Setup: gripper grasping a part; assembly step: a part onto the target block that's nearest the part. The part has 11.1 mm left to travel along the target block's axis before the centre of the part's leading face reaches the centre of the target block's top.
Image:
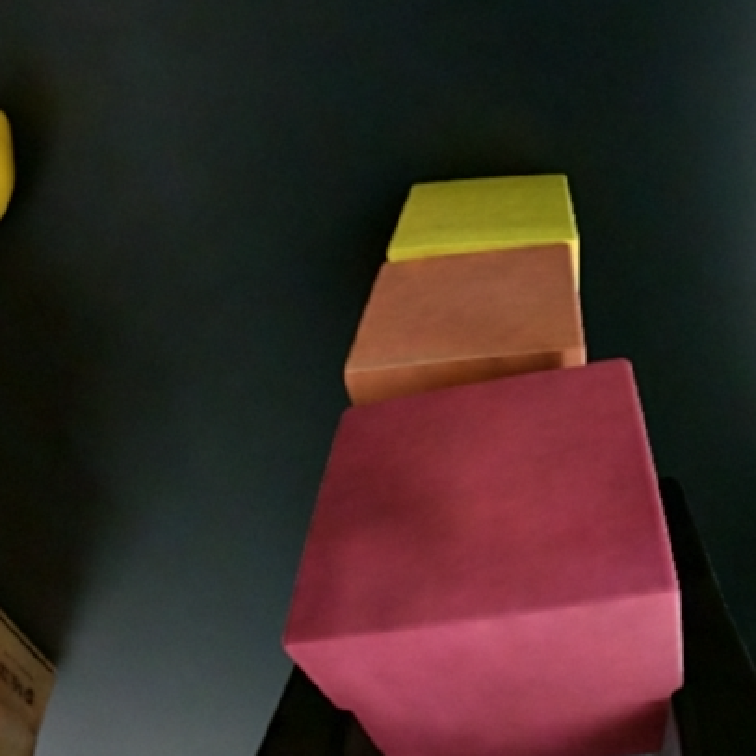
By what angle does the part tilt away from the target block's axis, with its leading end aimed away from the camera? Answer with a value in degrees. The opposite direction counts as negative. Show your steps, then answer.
If it were straight, the part would be seen about 45° from end-on
It's seen about 45° from end-on
Its rear end leans 45 - 45 = 0°
Answer: 0
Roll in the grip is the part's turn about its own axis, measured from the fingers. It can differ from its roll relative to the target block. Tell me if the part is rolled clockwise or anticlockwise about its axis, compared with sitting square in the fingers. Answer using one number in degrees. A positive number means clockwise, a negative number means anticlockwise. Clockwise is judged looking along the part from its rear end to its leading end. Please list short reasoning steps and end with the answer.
Across its leading end, its midline runs from (386, 498) to (641, 458)
Square in the fingers, that would run from (382, 489) to (642, 469)
So it's rolled about 6° anticlockwise
Answer: -6
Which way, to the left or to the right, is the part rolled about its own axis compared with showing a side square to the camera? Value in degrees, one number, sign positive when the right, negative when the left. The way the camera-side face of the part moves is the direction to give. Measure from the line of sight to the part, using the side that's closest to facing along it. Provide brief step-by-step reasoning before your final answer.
Across its leading end, its midline runs from (386, 498) to (641, 458)
Square to the camera, that would run from (379, 477) to (640, 480)
So it's rolled about 13° to the left
Answer: -13
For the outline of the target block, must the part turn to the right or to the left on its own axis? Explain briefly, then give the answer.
Across its leading end, its midline runs from (386, 498) to (641, 458)
Matched to the target block, that would run from (382, 489) to (642, 468)
So it's rolled about 6° to the left
Answer: right
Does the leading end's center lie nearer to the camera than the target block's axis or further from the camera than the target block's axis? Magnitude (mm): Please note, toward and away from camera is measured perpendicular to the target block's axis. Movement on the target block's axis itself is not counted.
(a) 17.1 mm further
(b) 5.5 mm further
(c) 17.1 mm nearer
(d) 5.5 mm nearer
d
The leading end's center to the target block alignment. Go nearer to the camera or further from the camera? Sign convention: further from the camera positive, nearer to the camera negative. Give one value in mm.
5.5
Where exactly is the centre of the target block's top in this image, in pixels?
(477, 452)
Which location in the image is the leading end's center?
(510, 478)
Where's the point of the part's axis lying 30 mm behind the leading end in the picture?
(509, 672)
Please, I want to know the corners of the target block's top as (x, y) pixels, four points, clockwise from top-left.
(338, 373), (586, 347), (594, 519), (396, 535)
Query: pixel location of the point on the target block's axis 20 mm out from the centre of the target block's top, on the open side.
(473, 554)
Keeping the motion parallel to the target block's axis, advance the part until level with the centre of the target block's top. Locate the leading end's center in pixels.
(510, 426)
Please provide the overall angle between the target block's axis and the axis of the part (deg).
1°
